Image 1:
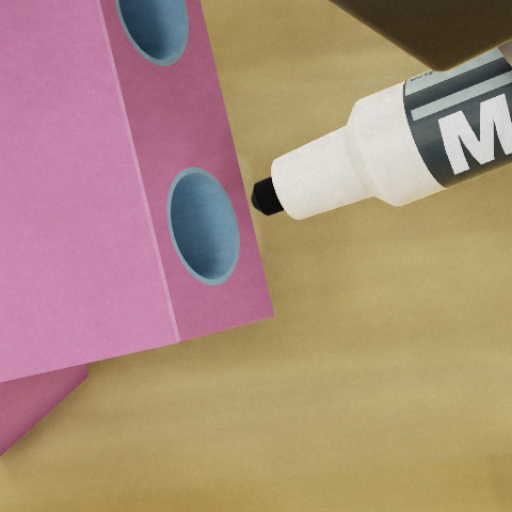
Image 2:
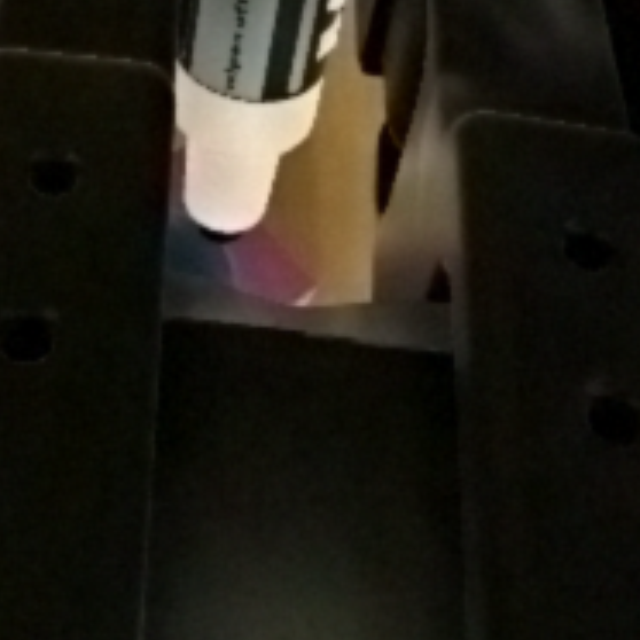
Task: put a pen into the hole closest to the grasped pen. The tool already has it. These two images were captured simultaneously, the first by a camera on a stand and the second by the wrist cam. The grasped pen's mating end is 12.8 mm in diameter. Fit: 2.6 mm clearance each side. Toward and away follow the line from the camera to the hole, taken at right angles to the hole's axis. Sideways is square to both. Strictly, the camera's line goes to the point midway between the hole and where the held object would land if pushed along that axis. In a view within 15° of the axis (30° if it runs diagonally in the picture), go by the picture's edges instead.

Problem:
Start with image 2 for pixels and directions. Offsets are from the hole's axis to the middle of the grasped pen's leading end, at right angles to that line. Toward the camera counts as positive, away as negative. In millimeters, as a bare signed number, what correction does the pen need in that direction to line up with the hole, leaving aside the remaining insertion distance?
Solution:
-2.9
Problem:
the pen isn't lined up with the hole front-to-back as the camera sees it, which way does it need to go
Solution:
back, away from the camera
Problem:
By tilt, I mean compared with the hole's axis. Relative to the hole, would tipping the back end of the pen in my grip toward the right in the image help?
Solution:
Yes
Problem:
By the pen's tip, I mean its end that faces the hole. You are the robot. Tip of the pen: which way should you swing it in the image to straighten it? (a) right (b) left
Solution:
b
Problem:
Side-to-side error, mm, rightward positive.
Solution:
3.3 mm
